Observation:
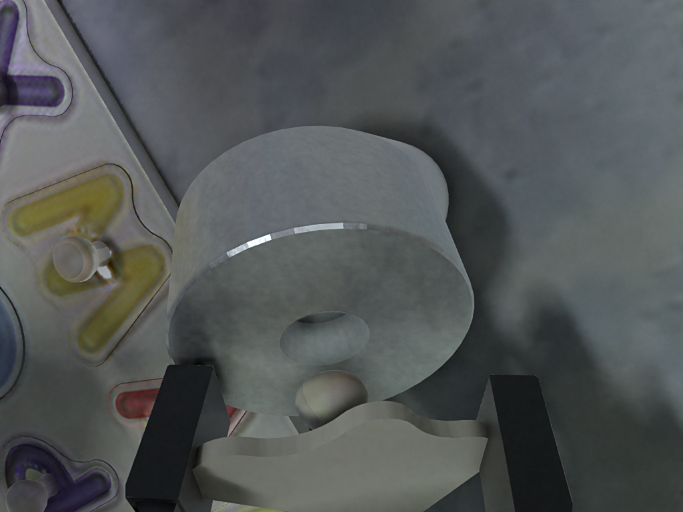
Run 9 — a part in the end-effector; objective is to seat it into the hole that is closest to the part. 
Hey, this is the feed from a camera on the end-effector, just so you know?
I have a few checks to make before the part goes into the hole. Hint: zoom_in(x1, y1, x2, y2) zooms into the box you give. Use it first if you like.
zoom_in(210, 242, 480, 512)
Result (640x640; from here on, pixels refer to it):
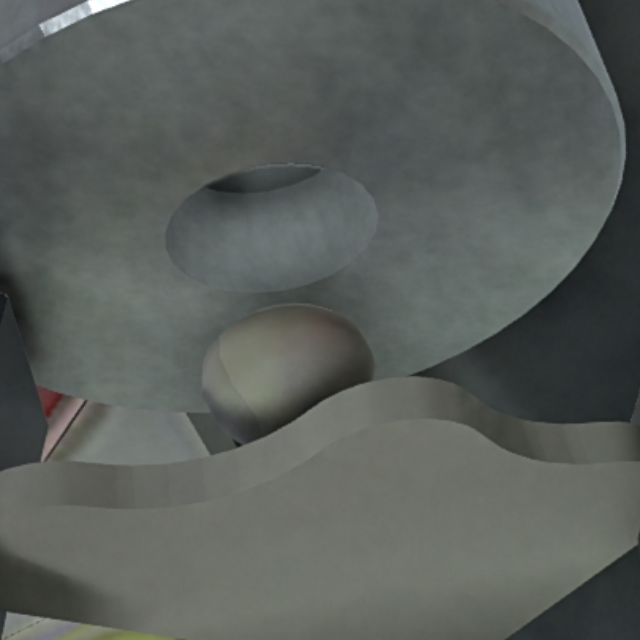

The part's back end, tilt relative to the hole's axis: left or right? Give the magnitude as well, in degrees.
1 degree right

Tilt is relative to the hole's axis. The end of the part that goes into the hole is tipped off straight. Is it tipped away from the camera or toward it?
away

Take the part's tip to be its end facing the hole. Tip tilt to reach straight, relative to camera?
5° toward the camera.

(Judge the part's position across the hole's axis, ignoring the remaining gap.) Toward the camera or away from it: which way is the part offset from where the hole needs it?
Away

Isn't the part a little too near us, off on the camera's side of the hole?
No
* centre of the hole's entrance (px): [272, 231]
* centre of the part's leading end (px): [281, 334]
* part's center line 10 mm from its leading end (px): [302, 454]
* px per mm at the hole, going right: 14.2
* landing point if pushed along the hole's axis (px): [276, 300]
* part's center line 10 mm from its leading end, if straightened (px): [299, 460]
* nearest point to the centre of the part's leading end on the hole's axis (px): [277, 266]
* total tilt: 5 degrees
